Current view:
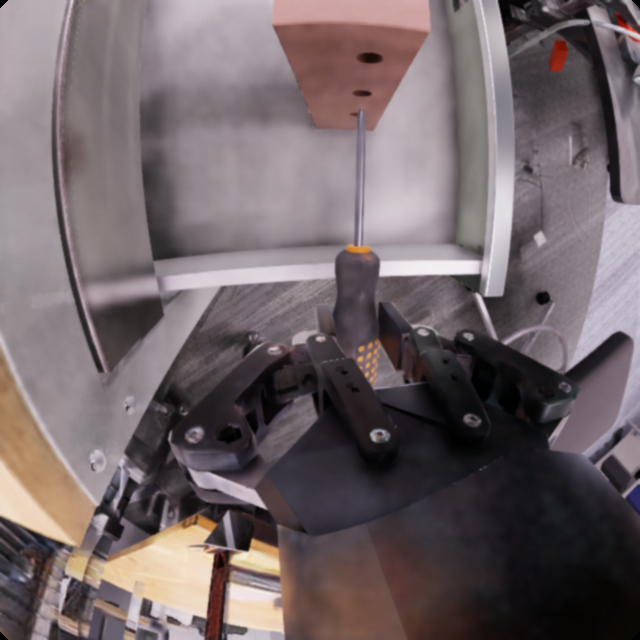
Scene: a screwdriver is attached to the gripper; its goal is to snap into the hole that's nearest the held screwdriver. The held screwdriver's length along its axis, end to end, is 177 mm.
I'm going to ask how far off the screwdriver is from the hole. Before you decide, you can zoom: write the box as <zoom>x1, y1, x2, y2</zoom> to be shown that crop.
<zoom>320, 70, 420, 170</zoom>
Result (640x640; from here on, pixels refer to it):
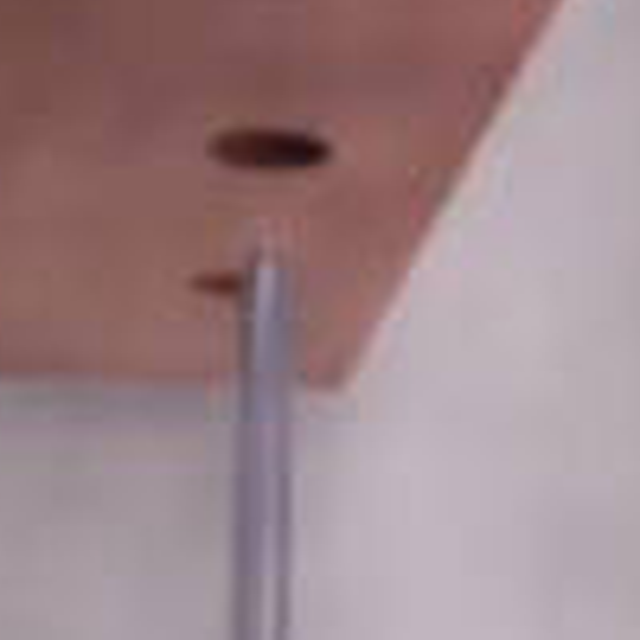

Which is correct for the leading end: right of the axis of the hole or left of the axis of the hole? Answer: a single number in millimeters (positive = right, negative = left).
-0.3

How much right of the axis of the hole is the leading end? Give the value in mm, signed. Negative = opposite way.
-0.3

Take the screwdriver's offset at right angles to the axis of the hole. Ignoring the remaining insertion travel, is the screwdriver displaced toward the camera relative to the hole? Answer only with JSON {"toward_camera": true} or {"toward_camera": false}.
{"toward_camera": false}

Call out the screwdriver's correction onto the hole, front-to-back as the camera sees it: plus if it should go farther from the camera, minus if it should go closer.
-2.9 mm

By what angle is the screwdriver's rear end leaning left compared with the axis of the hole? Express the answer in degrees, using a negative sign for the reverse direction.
-1

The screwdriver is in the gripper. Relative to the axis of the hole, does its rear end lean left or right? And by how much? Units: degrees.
1° right

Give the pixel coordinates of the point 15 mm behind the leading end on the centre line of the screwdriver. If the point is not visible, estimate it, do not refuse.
(260, 434)

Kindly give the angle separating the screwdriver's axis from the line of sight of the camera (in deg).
75

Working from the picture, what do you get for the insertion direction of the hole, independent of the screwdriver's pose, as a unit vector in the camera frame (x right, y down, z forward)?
[0.02, -0.92, -0.40]

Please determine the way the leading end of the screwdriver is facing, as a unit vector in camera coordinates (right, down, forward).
[0.01, -0.91, -0.41]

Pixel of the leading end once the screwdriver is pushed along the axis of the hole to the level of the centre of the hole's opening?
(264, 162)

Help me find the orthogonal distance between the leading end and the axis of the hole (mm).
2.9
